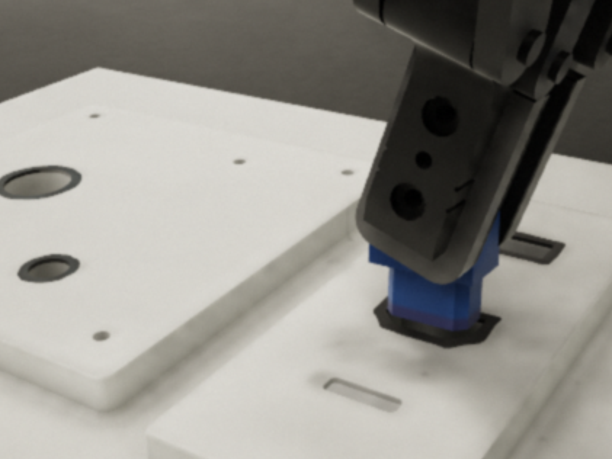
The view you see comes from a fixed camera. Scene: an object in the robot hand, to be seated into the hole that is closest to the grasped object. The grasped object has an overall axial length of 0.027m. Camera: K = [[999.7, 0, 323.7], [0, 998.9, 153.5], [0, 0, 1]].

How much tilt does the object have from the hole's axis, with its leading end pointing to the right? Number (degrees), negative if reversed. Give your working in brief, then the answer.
Leading end at [431, 315]
10 mm back along its center line: [432, 266]
If it were straight, that would be at [431, 268]
The difference has a component of 0.8 px to the right
At about 5.43 px/mm, that's 0.8 / 5.43 = 0.1 mm
Its back end leans asin(0.1 / 10) = 1° that way, so its leading end points to the left
=> -1
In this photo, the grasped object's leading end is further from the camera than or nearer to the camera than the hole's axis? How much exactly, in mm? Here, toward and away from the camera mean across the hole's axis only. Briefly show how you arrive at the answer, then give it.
Leading end at [431, 315], hole at [430, 319]
Gap along the axis ≈ 2.7 mm
Pushed straight in, it lands at [430, 327]
Its miss has a component of 8.5 px nearer to the camera
Scale that way ≈ 2.79 px/mm
Offset = 8.5 / 2.79 = 3.0 mm
=> Nearer, 3.0 mm
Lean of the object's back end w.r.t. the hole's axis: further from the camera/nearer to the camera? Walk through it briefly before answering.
Leading end at [431, 315]
10 mm back along its center line: [432, 266]
If it were straight, that would be at [431, 268]
The difference has a component of 3.0 px further from the camera
At about 2.59 px/mm, that's 3.0 / 2.59 = 1.2 mm
Its back end leans asin(1.2 / 10) = 7° that way, so its leading end points nearer to the camera
=> Further
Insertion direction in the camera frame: [0.02, 0.93, 0.38]
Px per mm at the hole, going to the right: 5.2
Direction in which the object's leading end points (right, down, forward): [0.00, 0.96, 0.27]
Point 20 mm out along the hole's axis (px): [431, 225]
